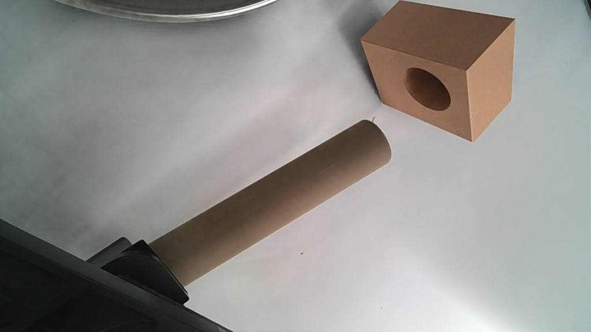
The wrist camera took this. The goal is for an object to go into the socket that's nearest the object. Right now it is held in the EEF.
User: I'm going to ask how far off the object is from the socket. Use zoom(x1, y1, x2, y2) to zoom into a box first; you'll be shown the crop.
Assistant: zoom(240, 0, 540, 300)
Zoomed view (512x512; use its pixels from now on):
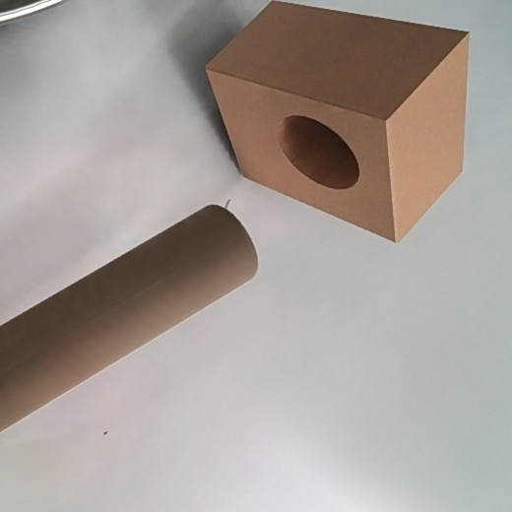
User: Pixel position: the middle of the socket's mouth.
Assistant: [316, 153]
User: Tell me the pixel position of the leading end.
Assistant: [235, 238]
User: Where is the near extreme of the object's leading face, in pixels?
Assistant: [247, 226]
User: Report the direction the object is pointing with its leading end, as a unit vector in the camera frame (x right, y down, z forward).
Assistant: [0.86, -0.50, 0.14]
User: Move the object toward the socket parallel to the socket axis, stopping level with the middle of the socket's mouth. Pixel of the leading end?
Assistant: [313, 155]
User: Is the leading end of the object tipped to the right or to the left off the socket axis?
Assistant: right
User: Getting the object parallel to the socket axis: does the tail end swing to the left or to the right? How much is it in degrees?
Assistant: 15° right
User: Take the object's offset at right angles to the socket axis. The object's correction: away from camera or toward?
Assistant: Toward the camera.
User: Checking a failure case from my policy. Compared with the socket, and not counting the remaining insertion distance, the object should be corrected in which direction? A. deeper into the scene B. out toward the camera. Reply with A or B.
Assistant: B
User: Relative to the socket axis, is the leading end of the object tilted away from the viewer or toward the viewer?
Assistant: away
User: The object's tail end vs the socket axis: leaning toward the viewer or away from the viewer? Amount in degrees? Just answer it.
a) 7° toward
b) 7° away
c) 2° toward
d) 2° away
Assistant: c
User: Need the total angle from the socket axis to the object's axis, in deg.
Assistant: 15
